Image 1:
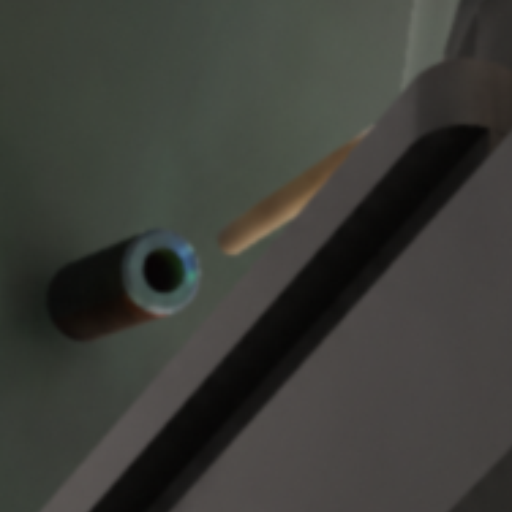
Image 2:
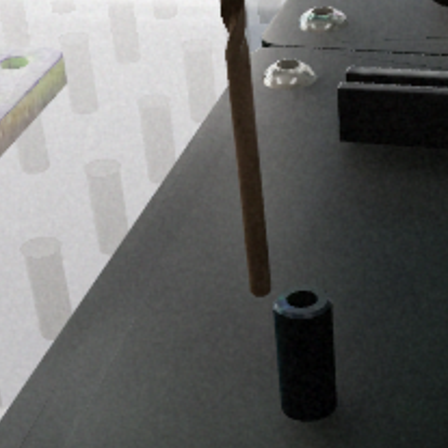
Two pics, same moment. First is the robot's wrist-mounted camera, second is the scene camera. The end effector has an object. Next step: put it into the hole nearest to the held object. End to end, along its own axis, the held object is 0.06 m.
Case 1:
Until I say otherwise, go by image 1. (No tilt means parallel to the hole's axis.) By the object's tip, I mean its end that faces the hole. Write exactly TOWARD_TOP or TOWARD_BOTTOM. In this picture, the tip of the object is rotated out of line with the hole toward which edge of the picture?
TOWARD_BOTTOM

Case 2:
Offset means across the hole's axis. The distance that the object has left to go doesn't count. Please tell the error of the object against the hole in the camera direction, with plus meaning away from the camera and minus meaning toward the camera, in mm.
+4.7 mm

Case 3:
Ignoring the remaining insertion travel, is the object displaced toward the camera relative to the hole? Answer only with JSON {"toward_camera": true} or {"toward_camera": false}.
{"toward_camera": false}

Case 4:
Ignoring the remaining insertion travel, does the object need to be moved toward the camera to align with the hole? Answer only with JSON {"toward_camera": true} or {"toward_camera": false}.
{"toward_camera": true}

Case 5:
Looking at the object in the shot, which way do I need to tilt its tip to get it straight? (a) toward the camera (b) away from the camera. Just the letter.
b

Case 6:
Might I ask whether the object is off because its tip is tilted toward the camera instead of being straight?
Yes

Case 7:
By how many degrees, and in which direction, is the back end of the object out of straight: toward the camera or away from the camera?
2°, away from the camera
